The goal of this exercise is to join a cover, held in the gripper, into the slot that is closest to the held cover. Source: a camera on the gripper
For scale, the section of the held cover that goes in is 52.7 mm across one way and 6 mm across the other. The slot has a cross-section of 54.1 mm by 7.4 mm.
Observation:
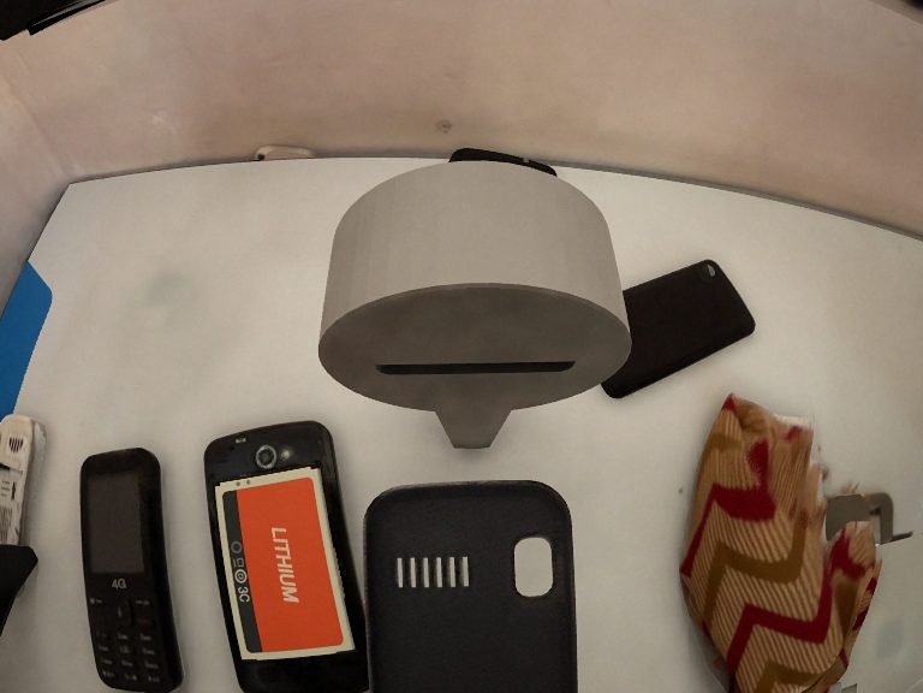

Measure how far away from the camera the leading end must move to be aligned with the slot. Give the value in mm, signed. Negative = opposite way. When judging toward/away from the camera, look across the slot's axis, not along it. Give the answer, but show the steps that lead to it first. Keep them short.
Leading end at (465, 481), slot at (475, 368)
Gap along the axis ≈ 30.4 mm
Pushed straight in, it lands at (463, 371)
Its miss has a component of 3.1 px farther from the camera
Scale that way ≈ 1.36 px/mm
Offset = 3.1 / 1.36 = 2.3 mm
Answer: -2.3
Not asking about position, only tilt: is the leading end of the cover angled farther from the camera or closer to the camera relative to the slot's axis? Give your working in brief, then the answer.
If it were straight, the cover would be seen about 81° from end-on
It's seen about 86° from end-on
Its tail end leans 86 - 81 = 5° farther from the camera, so its leading end points closer to the camera
Answer: Closer
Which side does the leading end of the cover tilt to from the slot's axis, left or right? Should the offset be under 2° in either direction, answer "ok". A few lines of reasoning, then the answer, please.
Leading end at (465, 481)
50 mm back along its center line: (472, 669)
If it were straight, that would be at (468, 673)
The difference has a component of 4.1 px right
At about 4.02 px/mm, that's 4.1 / 4.02 = 1.0 mm
Its tail end leans asin(1.0 / 50) = 1° that way, so its leading end points left
Answer: ok
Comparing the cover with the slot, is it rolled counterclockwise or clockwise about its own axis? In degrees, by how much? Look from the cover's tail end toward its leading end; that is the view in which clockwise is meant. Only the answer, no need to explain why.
Counterclockwise, 1°
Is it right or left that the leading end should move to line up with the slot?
Right
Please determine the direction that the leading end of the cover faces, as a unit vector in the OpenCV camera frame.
[-0.04, -0.94, 0.34]
